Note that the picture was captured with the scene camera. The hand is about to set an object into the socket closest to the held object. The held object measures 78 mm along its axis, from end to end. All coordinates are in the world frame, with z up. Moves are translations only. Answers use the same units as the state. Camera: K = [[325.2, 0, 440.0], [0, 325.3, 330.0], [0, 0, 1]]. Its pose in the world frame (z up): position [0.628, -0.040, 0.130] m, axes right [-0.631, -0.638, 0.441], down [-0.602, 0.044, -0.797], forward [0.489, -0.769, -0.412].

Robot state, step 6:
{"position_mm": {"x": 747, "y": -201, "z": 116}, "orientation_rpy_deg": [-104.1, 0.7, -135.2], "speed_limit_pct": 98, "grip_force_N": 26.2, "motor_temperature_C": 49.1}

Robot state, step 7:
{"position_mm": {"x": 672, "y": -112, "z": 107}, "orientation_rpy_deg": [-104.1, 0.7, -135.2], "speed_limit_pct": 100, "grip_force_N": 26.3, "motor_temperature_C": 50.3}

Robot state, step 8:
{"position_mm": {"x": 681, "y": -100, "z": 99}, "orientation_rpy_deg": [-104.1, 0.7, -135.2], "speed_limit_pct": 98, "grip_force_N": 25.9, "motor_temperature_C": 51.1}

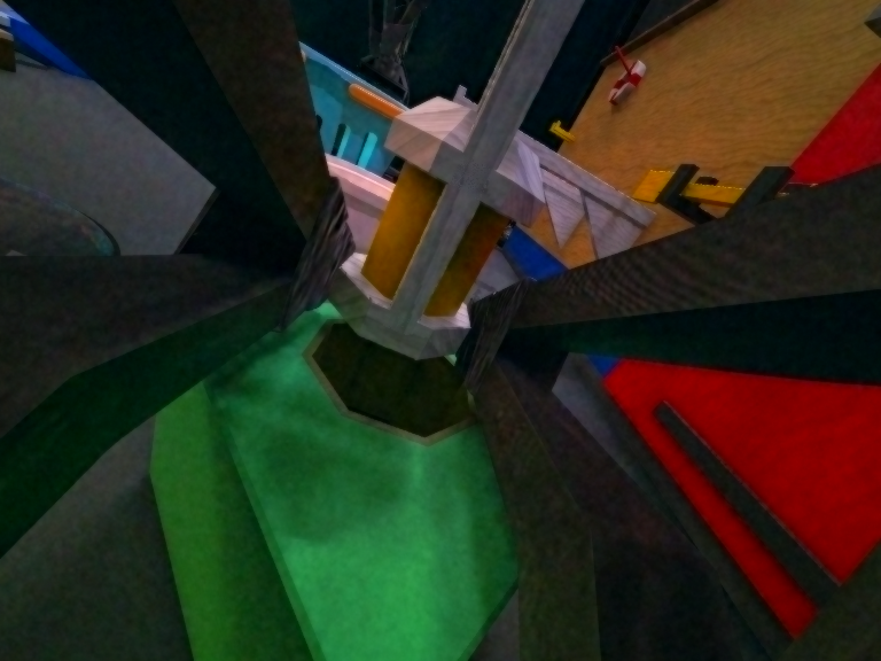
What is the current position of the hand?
{"x": 681, "y": -100, "z": 99}
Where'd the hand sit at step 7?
{"x": 672, "y": -112, "z": 107}
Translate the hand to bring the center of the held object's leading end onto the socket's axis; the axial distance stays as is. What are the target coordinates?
{"x": 672, "y": -99, "z": 99}
